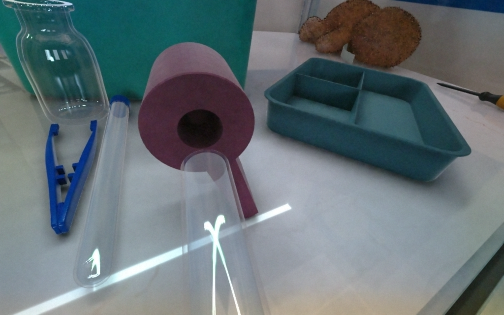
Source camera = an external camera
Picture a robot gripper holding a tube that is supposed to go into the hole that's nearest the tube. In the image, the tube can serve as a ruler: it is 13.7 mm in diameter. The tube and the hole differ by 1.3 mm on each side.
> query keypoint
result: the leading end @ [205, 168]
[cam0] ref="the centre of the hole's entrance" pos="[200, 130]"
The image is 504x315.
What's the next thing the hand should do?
It's lined up and straight, so slide it straight in.
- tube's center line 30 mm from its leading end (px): [221, 273]
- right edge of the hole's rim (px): [222, 127]
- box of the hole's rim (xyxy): [177, 109, 222, 148]
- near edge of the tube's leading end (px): [202, 149]
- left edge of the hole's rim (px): [177, 132]
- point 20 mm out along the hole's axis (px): [206, 164]
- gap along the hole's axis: 23 mm
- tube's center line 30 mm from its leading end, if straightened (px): [221, 272]
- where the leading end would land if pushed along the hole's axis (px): [199, 128]
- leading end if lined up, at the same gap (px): [206, 170]
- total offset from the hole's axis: 1 mm
